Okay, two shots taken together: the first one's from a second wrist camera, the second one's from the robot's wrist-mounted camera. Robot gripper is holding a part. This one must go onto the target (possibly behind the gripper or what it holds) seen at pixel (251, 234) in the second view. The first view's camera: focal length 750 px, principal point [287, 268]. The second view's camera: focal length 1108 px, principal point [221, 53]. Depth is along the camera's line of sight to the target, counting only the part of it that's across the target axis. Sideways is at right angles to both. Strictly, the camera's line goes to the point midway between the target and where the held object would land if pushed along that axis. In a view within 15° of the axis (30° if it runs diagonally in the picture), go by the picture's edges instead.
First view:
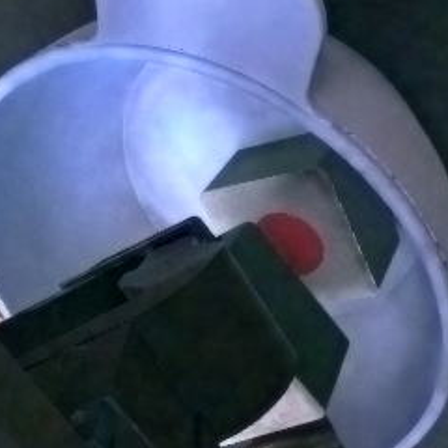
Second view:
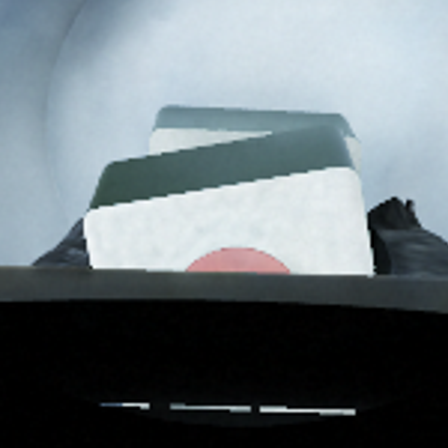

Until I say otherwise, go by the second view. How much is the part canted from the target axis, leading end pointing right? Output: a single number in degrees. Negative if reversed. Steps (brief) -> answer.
Leading end at [240, 250]
10 mm back along its center line: [240, 276]
If it were straight, that would be at [241, 271]
The difference has a component of 1.2 px left
At about 6.82 px/mm, that's 1.2 / 6.82 = 0.2 mm
Its tail end leans asin(0.2 / 10) = 1° that way, so its leading end points right
So: 1
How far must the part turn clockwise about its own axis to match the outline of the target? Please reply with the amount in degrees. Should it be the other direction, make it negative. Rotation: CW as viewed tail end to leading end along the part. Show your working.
Across its leading end, its midline runs from [122, 270] to [359, 230]
Matched to the target, that would run from [119, 244] to [361, 256]
So it's rolled about 13° counterclockwise
So: 13
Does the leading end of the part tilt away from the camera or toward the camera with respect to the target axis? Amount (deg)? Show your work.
Leading end at [240, 250]
10 mm back along its center line: [240, 276]
If it were straight, that would be at [241, 271]
The difference has a component of 4.6 px away from the camera
At about 6.57 px/mm, that's 4.6 / 6.57 = 0.7 mm
Its tail end leans asin(0.7 / 10) = 4° that way, so its leading end points toward the camera
So: Toward, 4°
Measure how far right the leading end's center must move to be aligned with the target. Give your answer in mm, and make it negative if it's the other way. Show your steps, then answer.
Leading end at [240, 250], target at [251, 234]
Gap along the axis ≈ 20.3 mm
Pushed straight on, it lands at [238, 213]
Its miss has a component of 11.1 px left
Scale that way ≈ 5.75 px/mm
Offset = 11.1 / 5.75 = 1.9 mm
So: 1.9
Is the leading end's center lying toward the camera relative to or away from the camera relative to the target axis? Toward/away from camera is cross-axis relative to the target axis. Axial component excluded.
Toward
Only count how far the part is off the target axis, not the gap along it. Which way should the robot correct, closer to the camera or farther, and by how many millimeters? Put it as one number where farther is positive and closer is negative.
+3.8 mm
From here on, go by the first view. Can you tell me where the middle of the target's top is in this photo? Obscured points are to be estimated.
[287, 246]
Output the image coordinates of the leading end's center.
[245, 308]
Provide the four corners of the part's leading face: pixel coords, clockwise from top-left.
[140, 273], [253, 216], [354, 343], [239, 383]
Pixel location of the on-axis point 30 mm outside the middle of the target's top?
[235, 327]
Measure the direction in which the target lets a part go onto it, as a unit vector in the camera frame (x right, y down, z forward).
[0.36, -0.60, 0.71]
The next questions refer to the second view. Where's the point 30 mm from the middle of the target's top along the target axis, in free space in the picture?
[256, 295]
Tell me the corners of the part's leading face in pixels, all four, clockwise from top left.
[99, 162], [341, 120], [377, 335], [144, 373]
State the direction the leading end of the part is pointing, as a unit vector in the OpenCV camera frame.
[0.01, -0.21, 0.98]
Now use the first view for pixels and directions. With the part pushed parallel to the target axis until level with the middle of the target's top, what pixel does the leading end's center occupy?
[278, 255]
